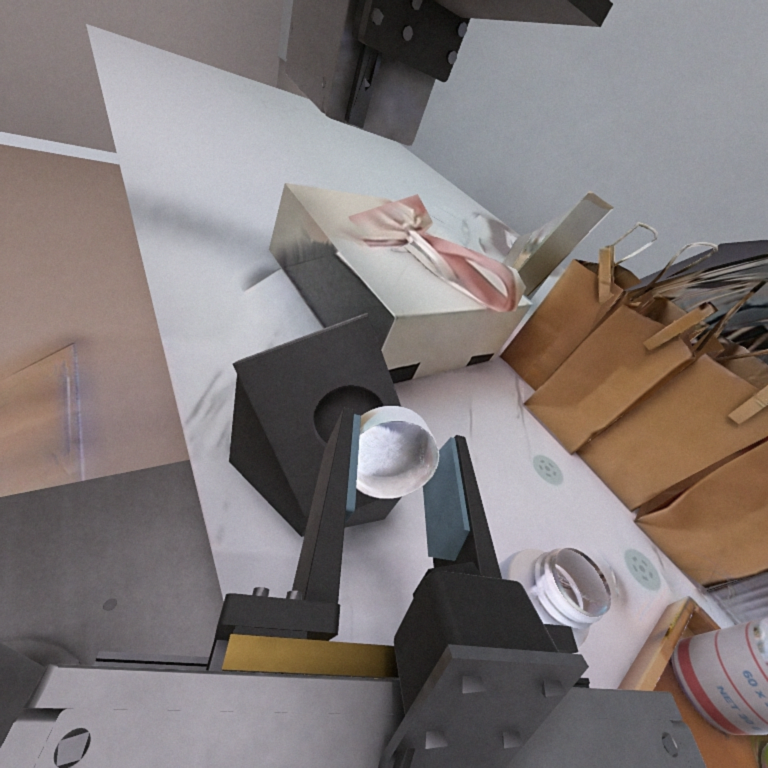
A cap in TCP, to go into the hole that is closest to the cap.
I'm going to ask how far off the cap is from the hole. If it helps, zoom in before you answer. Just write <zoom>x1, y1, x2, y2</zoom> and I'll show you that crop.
<zoom>290, 300, 520, 530</zoom>
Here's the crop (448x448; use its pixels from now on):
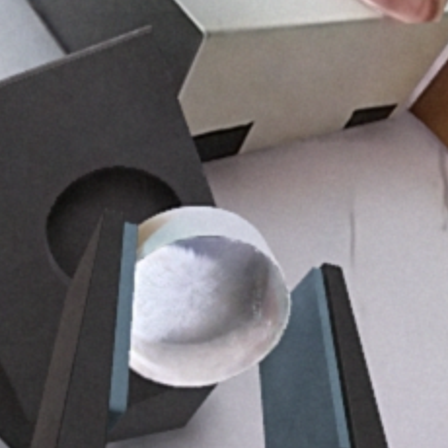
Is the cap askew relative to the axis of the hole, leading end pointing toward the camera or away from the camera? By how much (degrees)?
toward, 12 degrees
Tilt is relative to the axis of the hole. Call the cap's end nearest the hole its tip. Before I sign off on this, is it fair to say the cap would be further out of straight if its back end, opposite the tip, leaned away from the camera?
Yes
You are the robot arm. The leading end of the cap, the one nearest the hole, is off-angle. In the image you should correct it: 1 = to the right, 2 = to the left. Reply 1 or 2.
2
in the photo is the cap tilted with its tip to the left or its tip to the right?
right
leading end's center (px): [190, 278]
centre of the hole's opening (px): [118, 236]
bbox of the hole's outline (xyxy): [44, 166, 189, 303]
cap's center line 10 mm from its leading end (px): [197, 304]
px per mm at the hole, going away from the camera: 3.4
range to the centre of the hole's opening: 19.5 cm
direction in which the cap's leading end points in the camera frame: [-0.13, -0.43, 0.90]
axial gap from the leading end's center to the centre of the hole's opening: 38.1 mm
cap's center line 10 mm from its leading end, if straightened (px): [198, 295]
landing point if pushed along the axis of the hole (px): [169, 227]
